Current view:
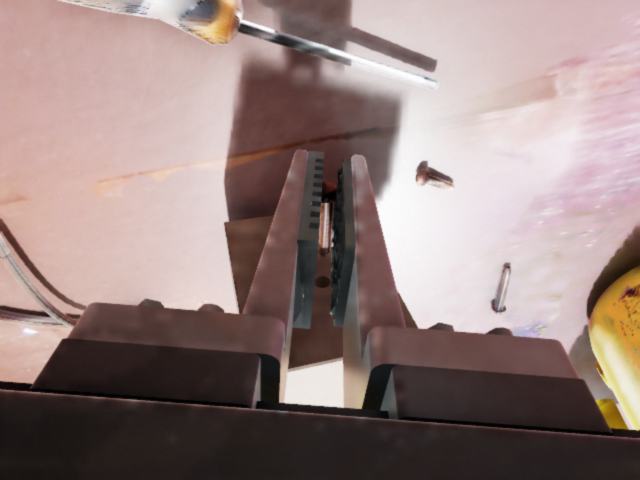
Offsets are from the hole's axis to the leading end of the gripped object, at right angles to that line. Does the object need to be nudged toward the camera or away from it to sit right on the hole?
Away from it
